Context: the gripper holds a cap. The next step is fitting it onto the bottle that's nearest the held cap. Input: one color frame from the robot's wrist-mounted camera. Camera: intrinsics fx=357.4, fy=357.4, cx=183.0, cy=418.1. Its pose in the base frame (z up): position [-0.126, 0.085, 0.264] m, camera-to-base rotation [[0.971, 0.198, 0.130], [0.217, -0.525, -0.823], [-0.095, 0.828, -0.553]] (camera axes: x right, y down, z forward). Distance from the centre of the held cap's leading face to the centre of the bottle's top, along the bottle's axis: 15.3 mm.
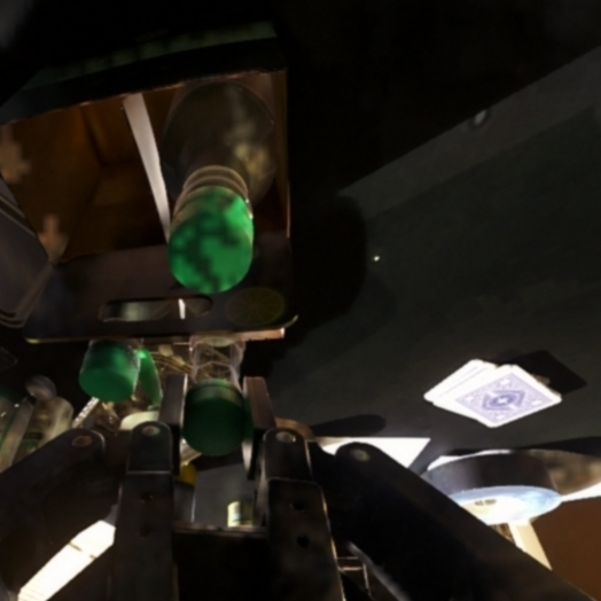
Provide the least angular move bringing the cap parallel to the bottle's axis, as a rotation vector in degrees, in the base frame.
[25, 4, 0]
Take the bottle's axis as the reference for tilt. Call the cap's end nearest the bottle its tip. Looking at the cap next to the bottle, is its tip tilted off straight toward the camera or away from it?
Its tip is tilted off away from the camera.
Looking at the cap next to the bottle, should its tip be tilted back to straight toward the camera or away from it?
Its tip should be tilted back toward the camera.
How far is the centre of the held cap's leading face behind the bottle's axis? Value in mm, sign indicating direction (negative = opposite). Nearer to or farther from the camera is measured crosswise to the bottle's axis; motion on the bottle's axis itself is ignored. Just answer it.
0.0
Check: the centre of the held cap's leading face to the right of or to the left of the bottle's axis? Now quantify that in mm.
right, 0.3 mm
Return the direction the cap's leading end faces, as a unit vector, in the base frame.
[0.07, -0.42, -0.90]
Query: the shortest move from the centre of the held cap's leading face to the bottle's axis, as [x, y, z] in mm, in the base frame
[-0.3, -0.1, 0.0]
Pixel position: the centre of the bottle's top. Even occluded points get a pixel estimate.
(214, 377)
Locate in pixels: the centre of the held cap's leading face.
(213, 406)
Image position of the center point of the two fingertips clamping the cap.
(213, 396)
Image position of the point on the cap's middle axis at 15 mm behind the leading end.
(214, 425)
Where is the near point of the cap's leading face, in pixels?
(214, 378)
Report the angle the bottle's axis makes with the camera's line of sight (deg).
50 deg
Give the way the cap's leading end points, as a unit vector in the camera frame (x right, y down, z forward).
[0.06, -0.51, 0.86]
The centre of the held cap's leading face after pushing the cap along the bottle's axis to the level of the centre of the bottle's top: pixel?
(215, 377)
